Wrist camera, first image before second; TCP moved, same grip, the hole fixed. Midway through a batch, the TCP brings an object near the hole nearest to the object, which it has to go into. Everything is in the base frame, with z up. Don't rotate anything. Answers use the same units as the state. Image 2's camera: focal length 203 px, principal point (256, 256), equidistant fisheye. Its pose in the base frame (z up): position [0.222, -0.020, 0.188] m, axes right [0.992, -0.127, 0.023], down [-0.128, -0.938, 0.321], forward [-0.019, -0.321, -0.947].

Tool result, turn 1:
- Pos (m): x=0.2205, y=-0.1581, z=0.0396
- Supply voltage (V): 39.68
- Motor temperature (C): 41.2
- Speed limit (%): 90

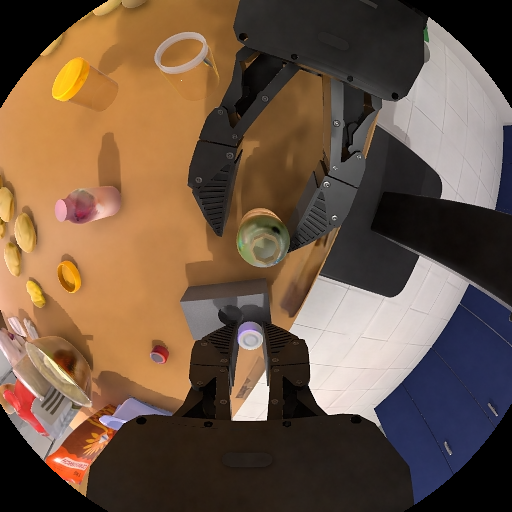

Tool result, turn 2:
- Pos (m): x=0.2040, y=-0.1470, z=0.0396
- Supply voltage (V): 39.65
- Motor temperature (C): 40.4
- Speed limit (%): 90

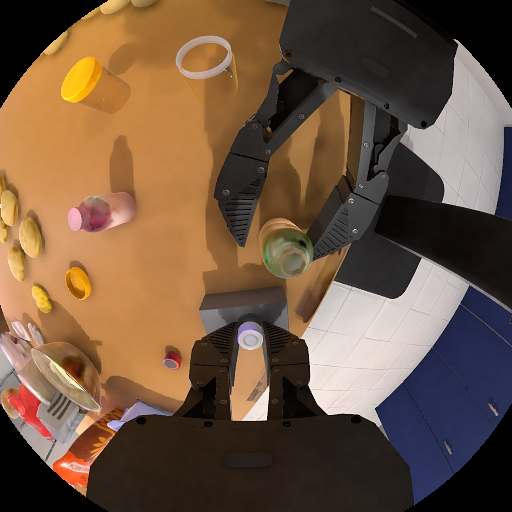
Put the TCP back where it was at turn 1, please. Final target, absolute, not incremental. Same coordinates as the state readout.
x=0.2205, y=-0.1581, z=0.0396

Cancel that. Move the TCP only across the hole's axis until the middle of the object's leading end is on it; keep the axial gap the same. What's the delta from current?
x=0.0004, y=0.0059, z=0.0000

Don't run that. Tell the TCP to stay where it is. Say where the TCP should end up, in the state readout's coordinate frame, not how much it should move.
x=0.2040, y=-0.1470, z=0.0396
